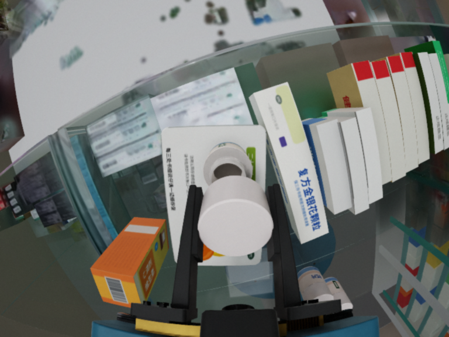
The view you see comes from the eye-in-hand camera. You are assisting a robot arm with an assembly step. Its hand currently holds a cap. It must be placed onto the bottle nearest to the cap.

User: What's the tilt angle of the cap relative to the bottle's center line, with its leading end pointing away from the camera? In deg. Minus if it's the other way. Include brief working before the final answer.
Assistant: If it were straight, the cap would be seen about 23° from end-on
It's seen about 34° from end-on
Its rear end leans 34 - 23 = 11° away from the camera, so its leading end points toward the camera
Final answer: -11
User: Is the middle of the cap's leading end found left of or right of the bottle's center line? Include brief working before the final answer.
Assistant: Leading end at (234, 204), bottle at (227, 179)
Gap along the axis ≈ 20.7 mm
Pushed straight on, it lands at (233, 193)
Its miss has a component of 5.0 px right
Scale that way ≈ 1.41 px/mm
Offset = 5.0 / 1.41 = 3.5 mm
Final answer: Right
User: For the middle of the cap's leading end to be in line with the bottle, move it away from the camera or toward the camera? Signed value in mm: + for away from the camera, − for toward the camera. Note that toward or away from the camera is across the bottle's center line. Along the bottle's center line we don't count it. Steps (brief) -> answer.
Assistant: Leading end at (234, 204), bottle at (227, 179)
Gap along the axis ≈ 20.7 mm
Pushed straight on, it lands at (233, 193)
Its miss has a component of 13.9 px away from the camera
Scale that way ≈ 1.34 px/mm
Offset = 13.9 / 1.34 = 10.4 mm
Final answer: -10.4
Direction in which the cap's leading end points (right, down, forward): [0.02, -0.41, 0.91]
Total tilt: 11°
